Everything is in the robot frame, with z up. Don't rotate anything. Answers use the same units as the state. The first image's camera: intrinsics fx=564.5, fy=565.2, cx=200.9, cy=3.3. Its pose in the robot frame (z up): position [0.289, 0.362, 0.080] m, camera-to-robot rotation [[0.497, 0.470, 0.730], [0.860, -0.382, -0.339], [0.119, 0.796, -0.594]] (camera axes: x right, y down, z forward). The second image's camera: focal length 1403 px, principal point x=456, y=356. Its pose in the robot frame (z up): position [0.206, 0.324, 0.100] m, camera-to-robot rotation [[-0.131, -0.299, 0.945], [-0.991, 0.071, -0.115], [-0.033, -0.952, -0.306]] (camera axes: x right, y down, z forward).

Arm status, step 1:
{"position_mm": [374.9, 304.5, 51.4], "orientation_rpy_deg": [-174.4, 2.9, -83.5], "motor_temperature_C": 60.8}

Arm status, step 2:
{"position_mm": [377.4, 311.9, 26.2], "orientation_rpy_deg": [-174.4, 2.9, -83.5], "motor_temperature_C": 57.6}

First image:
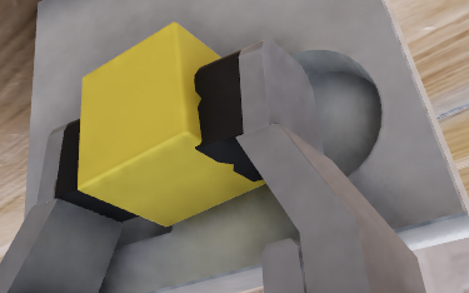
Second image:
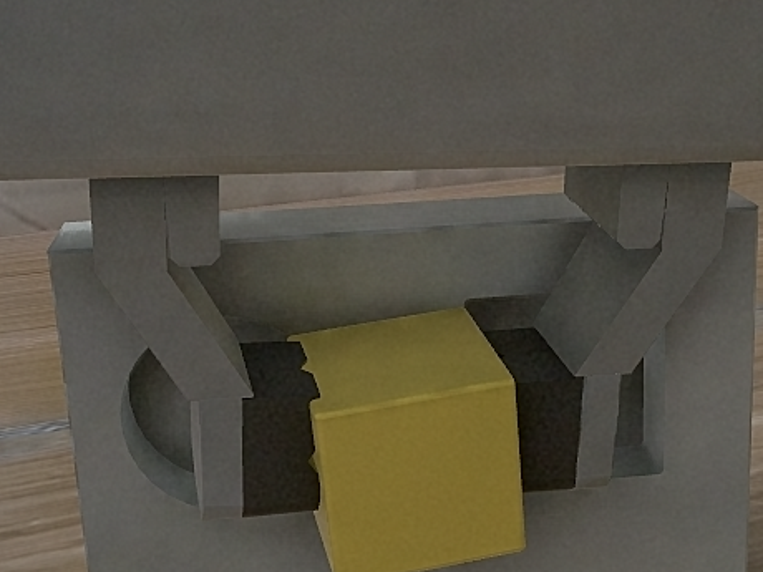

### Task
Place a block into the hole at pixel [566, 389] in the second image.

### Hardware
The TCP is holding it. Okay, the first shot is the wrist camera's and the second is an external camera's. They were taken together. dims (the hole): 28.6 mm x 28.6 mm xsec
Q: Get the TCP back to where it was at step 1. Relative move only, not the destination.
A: [-2.5, -7.4, 25.2]
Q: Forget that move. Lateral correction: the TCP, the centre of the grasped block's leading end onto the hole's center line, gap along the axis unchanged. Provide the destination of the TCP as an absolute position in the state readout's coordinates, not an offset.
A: [377.4, 285.8, 25.1]
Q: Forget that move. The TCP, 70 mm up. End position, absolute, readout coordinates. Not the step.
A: [377.4, 311.9, 96.2]
